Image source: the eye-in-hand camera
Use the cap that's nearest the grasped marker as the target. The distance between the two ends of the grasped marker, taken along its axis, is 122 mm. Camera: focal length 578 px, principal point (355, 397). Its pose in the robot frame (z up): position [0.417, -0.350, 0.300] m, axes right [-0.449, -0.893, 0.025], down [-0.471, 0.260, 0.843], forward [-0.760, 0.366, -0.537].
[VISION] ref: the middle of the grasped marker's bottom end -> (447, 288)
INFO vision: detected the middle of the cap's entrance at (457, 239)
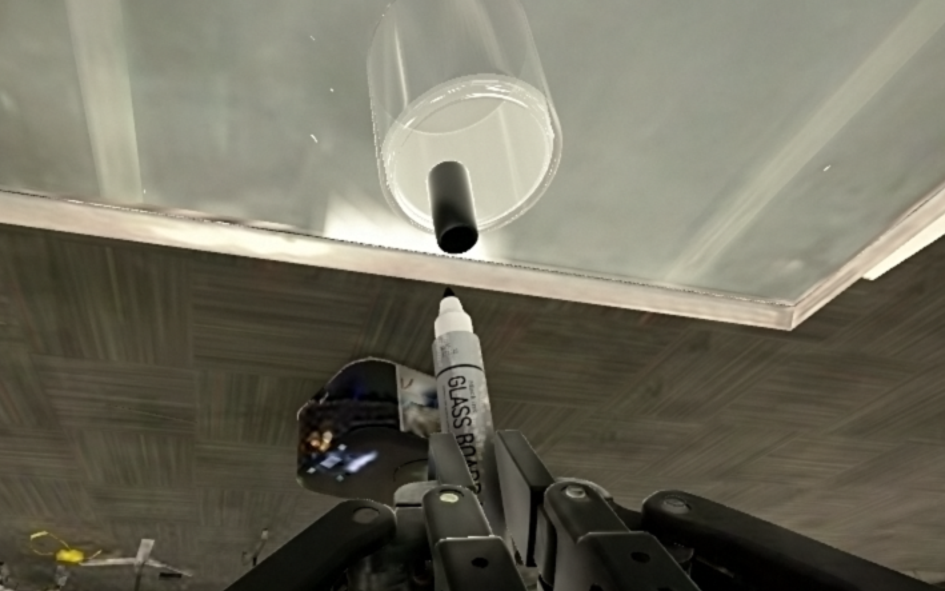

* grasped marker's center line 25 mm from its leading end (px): (455, 346)
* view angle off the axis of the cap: 43°
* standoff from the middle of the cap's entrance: 30.1 mm
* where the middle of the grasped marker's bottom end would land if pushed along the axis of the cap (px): (439, 229)
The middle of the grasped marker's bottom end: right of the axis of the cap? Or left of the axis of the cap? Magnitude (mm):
6.3 mm left
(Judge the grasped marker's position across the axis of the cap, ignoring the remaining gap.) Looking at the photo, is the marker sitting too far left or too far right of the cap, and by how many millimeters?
Too far left, 6.3 mm
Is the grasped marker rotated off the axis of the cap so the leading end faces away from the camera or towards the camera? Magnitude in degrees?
3° towards
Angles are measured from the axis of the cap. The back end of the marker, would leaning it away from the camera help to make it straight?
No
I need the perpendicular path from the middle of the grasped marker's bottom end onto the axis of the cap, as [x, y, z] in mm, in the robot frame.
[-8.2, -4.7, 0.0]
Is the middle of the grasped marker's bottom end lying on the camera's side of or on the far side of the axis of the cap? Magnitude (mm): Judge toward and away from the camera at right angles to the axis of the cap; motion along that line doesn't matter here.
7.0 mm to the camera's side
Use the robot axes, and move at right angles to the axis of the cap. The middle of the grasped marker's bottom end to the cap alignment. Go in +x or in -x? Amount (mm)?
8.2 mm -x
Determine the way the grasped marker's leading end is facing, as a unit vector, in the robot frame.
[0.05, -0.02, -1.00]
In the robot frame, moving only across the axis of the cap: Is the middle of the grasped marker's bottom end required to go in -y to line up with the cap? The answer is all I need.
yes
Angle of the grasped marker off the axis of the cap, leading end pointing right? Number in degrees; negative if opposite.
1
